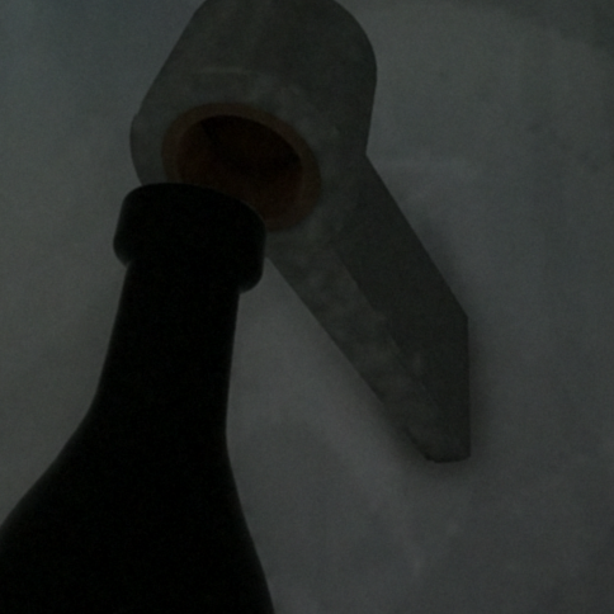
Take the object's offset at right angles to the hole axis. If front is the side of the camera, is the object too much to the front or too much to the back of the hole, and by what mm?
Too much to the front, 5.7 mm.

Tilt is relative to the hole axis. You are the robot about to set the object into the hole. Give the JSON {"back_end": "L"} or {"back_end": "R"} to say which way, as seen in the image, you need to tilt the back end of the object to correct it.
{"back_end": "L"}

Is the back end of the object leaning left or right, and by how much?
Right, 10.8°

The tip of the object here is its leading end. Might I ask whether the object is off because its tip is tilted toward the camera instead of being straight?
Yes

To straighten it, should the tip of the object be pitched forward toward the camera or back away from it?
The tip should be pitched back away from the camera.

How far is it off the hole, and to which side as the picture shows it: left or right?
3.2 mm to the left

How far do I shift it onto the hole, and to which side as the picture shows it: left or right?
3.2 mm to the right
